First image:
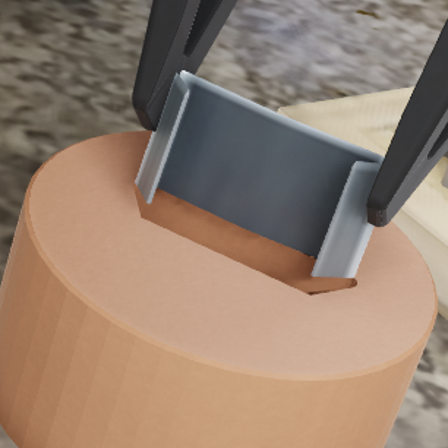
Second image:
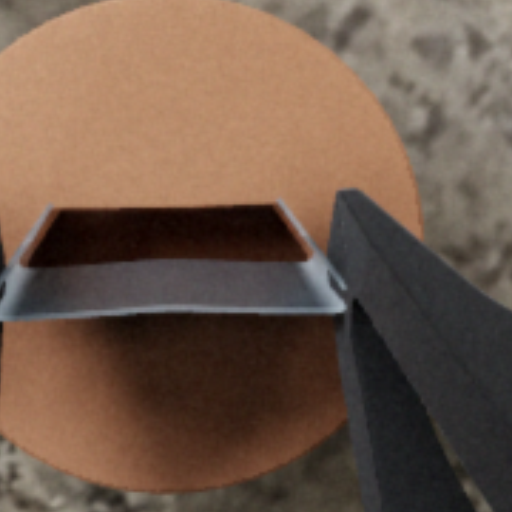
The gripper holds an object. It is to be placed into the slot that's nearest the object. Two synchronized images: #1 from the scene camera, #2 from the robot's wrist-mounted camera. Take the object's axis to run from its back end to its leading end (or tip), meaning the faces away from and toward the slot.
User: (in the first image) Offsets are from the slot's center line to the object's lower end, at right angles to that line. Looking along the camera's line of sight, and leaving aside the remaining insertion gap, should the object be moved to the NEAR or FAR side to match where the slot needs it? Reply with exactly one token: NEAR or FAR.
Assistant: FAR
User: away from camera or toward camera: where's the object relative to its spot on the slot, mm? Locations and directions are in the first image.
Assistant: toward camera, 2 mm
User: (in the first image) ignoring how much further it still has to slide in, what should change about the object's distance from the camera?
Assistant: make it farther
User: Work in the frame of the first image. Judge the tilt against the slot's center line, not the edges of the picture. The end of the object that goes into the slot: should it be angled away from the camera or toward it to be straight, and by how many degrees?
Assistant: Away from the camera, 11.6°
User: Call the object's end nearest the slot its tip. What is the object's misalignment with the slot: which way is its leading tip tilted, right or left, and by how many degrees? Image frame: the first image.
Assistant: Left, 1.5 degrees
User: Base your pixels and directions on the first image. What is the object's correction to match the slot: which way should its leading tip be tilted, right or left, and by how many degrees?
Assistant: Right, 1.5 degrees
